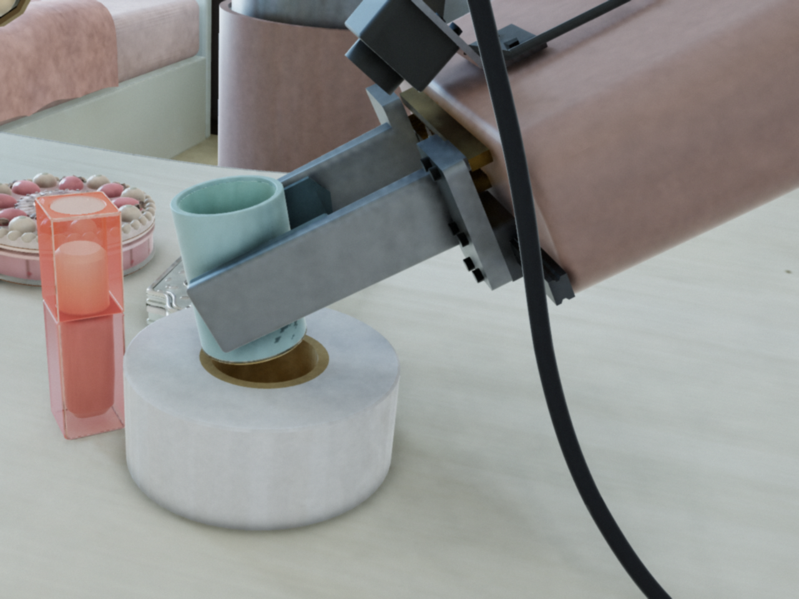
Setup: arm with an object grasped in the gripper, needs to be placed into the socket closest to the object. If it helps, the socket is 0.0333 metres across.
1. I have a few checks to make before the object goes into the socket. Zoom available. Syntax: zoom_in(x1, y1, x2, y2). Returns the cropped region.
zoom_in(120, 170, 430, 480)
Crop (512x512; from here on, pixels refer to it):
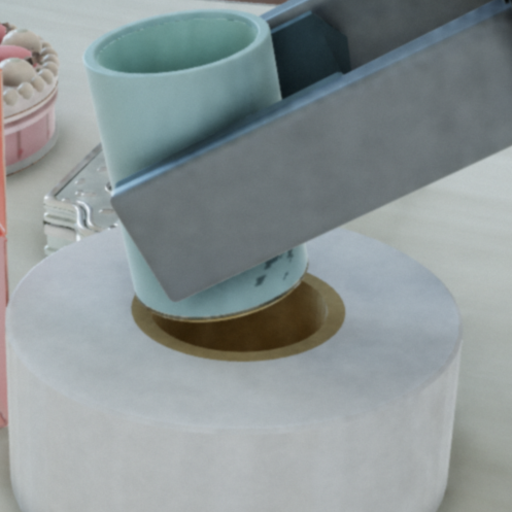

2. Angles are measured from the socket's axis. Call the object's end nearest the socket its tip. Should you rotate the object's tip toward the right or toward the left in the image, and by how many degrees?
Toward the left, 11.2°

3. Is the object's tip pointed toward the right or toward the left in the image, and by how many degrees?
Toward the right, 11.2°

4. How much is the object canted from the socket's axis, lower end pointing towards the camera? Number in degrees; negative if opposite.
-1.1
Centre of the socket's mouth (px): [239, 307]
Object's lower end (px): [223, 279]
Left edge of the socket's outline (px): [149, 305]
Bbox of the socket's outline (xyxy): [150, 267, 327, 351]
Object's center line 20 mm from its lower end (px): [204, 184]
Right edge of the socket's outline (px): [327, 309]
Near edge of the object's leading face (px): [221, 324]
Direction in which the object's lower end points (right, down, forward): [0.10, 0.88, 0.46]
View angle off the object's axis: 61.8°
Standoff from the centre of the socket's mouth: 5.8 mm
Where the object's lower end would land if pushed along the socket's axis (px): [222, 306]
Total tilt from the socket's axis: 11.2°
